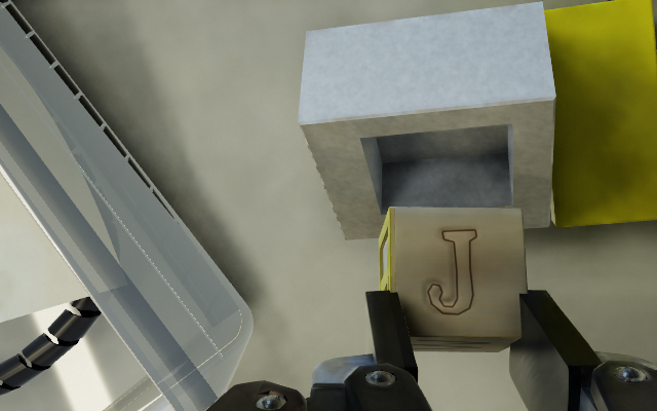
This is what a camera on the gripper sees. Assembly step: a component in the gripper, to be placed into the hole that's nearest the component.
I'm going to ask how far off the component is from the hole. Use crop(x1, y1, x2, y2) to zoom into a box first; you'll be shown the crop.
crop(220, 20, 580, 380)
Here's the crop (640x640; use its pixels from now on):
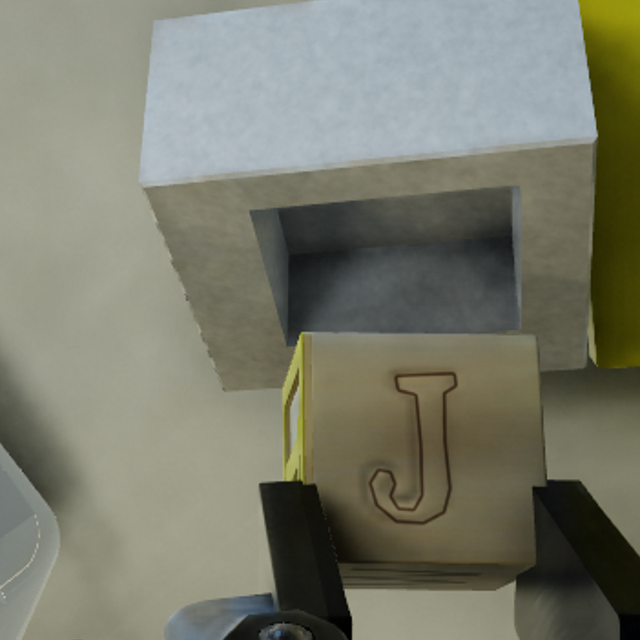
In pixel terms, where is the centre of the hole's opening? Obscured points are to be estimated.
[392, 273]
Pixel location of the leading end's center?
[400, 363]
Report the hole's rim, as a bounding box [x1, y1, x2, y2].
[245, 184, 523, 346]
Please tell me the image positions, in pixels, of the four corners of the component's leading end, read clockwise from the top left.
[298, 330], [538, 333], [488, 391], [282, 389]
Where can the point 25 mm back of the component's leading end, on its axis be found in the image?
[407, 546]
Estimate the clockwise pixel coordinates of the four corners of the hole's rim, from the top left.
[245, 210], [520, 184], [523, 330], [287, 346]
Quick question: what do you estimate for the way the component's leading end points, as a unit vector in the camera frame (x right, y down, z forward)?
[0.01, -0.95, 0.30]
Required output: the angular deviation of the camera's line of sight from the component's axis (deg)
74°
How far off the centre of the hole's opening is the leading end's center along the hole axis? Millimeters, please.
13 mm
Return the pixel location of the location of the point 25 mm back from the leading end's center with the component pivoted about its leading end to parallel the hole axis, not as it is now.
[406, 532]
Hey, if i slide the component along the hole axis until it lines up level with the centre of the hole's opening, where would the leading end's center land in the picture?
[397, 285]
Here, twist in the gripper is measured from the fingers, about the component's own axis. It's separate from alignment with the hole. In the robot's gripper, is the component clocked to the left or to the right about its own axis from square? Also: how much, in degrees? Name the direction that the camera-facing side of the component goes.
Left, 1°
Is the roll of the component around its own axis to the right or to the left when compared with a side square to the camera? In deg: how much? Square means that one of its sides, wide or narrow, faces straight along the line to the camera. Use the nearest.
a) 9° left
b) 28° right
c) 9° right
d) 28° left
c
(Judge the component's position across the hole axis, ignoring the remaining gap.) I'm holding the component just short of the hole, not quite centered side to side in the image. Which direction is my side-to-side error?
Rightward.
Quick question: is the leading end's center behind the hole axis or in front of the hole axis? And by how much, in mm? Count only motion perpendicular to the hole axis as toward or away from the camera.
Behind, 3 mm
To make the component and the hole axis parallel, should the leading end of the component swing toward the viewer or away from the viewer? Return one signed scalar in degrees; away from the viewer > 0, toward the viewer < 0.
+15
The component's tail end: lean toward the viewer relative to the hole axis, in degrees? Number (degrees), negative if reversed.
-15
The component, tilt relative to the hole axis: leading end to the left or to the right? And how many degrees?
0°
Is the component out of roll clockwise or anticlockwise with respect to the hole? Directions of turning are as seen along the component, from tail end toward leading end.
Clockwise
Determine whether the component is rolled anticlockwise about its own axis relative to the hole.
No
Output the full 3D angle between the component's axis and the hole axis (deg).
15°
